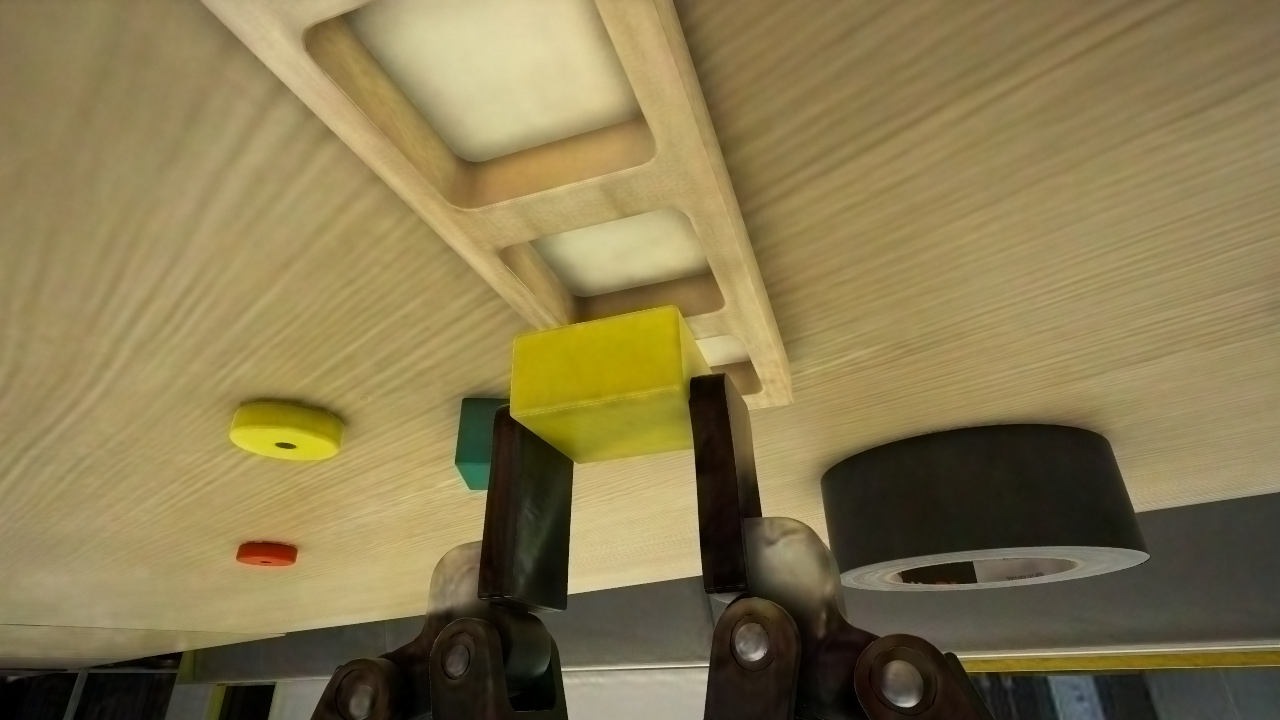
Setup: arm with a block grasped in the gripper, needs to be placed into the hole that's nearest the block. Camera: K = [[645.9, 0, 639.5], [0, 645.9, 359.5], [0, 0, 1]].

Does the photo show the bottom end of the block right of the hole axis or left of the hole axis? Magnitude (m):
0.000 m
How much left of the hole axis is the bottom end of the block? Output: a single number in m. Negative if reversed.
0.000
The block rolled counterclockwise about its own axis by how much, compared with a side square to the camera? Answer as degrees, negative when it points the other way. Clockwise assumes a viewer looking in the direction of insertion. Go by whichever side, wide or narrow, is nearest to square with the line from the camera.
19
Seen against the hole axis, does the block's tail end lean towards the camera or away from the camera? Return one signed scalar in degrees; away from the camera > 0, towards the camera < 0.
0
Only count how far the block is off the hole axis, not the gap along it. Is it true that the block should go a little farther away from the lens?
Yes
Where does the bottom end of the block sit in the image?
(620, 354)
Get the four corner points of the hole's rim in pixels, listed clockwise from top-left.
(491, 250), (683, 204), (729, 310), (573, 338)
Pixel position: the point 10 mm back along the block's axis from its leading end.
(621, 400)
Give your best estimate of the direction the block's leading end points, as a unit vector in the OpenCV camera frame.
[-0.03, -0.89, 0.45]
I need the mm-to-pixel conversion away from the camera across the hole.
2.6
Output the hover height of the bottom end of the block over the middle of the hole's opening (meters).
0.018
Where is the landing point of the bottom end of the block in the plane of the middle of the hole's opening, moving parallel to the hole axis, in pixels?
(620, 278)
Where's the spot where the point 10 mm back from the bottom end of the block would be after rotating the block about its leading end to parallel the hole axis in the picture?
(620, 400)
